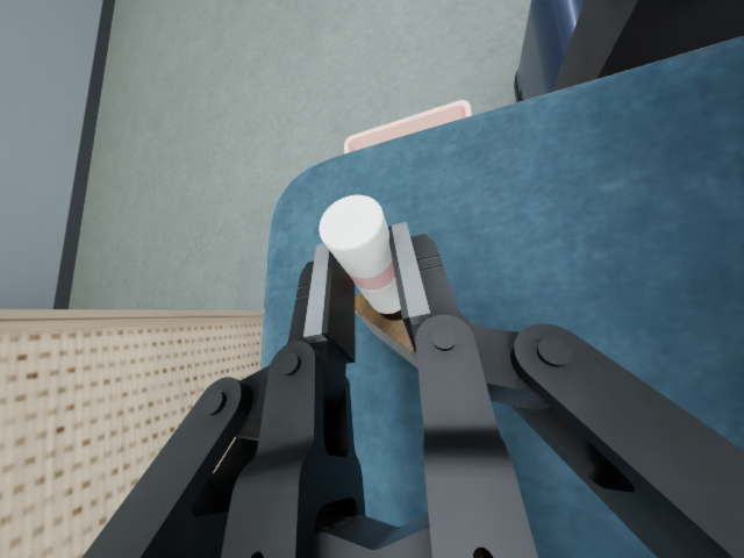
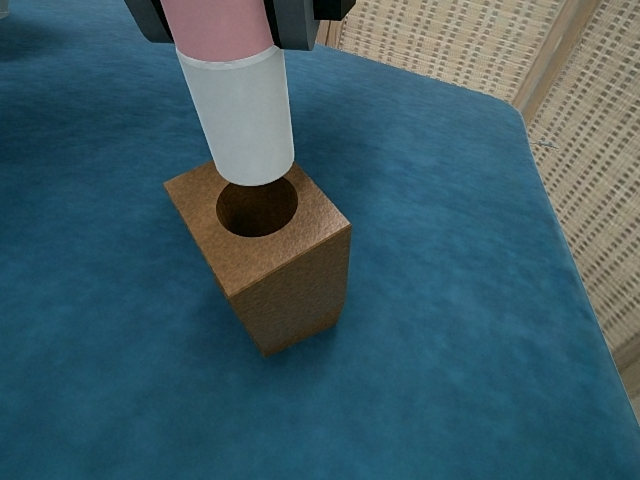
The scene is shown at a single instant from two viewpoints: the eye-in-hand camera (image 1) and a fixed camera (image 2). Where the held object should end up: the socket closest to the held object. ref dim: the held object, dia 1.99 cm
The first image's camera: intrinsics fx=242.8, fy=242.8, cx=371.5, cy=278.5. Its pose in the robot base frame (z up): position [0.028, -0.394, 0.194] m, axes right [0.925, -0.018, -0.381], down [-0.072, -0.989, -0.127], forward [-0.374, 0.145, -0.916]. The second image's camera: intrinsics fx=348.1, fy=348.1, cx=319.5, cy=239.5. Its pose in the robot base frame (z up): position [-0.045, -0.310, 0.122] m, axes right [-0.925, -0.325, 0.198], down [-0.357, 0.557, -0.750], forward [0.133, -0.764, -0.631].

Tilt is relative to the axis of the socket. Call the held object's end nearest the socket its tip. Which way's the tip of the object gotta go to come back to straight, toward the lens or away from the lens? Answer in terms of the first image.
Toward
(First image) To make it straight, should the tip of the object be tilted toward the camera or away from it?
The tip should be tilted 5° toward the camera.
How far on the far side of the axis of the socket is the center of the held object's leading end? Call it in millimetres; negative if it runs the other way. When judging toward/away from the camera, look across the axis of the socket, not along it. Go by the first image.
-2.7
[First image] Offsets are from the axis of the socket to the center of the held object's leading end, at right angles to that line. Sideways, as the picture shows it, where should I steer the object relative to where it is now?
Further right
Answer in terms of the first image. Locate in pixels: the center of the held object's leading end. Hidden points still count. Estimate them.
(388, 295)
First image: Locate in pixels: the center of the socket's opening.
(395, 300)
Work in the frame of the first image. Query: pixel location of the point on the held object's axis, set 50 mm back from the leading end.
(359, 239)
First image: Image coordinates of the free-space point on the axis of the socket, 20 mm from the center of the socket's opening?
(388, 283)
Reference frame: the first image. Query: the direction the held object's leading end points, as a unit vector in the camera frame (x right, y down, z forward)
[0.25, 0.42, 0.87]
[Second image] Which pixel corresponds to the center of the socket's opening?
(257, 202)
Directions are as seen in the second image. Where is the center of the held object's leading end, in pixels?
(255, 160)
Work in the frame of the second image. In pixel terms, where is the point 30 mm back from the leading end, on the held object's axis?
(228, 35)
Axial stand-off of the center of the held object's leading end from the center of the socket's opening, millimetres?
13.8 mm
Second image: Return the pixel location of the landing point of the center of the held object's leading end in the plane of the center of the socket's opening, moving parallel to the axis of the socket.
(264, 194)
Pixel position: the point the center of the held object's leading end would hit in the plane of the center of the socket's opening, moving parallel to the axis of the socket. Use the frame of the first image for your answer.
(394, 306)
